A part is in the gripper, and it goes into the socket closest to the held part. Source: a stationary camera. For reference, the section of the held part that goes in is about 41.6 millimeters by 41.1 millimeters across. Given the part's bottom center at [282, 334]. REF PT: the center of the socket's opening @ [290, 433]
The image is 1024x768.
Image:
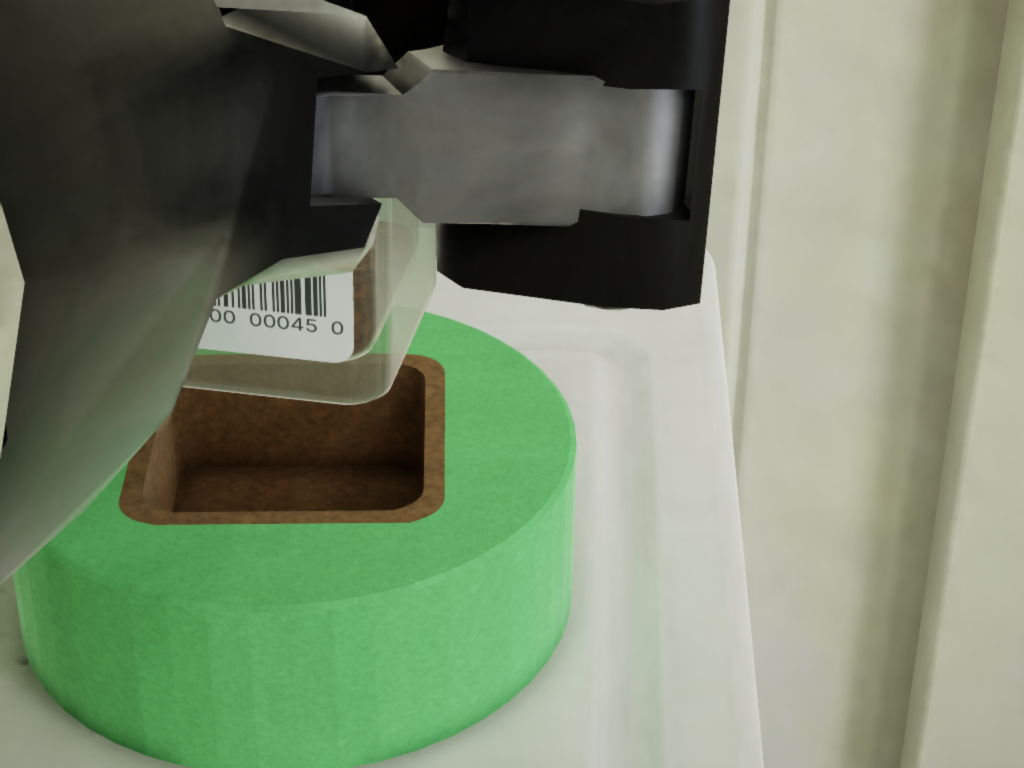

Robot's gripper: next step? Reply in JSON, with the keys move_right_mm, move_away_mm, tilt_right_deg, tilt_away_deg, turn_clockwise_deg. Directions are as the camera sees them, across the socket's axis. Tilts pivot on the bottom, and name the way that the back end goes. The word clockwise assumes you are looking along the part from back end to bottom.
{"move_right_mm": 0.4, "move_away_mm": -0.2, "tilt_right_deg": -1, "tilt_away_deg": -1, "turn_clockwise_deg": -11}
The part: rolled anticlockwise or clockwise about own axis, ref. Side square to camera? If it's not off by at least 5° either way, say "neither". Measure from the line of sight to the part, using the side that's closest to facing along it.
clockwise
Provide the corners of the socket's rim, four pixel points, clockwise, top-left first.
[171, 364], [425, 362], [423, 510], [137, 512]
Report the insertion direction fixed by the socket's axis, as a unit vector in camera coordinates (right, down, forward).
[-0.01, 0.85, 0.52]
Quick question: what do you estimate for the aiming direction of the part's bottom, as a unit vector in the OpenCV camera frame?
[-0.02, 0.87, 0.50]
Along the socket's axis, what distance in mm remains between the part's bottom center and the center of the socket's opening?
17.7 mm
